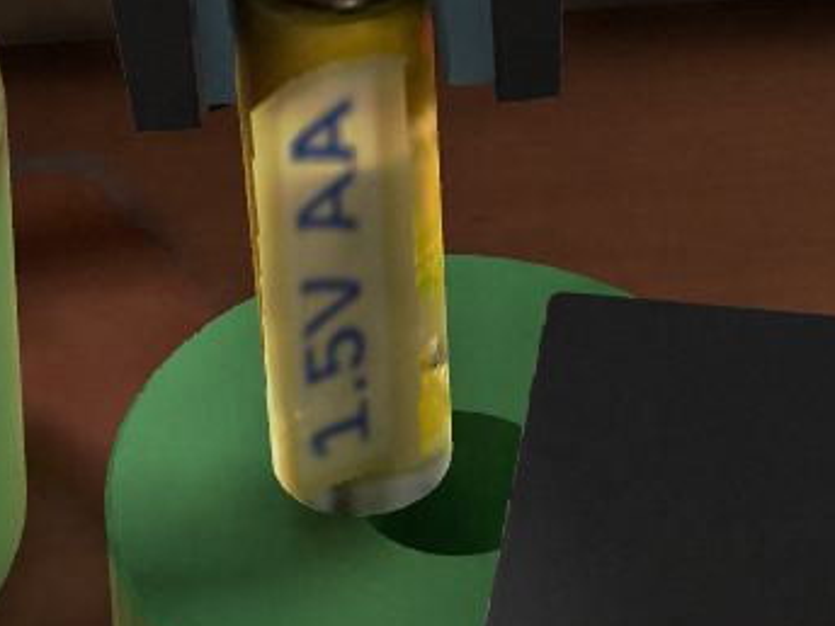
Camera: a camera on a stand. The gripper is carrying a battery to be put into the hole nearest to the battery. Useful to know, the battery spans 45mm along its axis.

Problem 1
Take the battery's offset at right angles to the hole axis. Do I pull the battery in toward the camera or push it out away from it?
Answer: Push it out away from the camera, 2.0 mm.

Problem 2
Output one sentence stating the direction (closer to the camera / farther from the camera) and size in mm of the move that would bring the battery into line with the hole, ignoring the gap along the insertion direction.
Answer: Move it 2.0 mm farther from the camera.

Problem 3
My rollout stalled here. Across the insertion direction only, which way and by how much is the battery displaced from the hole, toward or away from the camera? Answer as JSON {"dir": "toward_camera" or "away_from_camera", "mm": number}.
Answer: {"dir": "toward_camera", "mm": 2.0}

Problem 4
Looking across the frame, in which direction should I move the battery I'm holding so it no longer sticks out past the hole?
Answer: To the right.

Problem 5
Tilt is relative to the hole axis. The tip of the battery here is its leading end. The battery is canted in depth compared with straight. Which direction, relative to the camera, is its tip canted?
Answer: Toward the camera

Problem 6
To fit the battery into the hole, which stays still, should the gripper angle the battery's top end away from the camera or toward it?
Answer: Angle the top end 5 degrees toward the camera.

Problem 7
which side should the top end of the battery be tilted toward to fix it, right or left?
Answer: right

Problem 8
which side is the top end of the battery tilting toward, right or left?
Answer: left
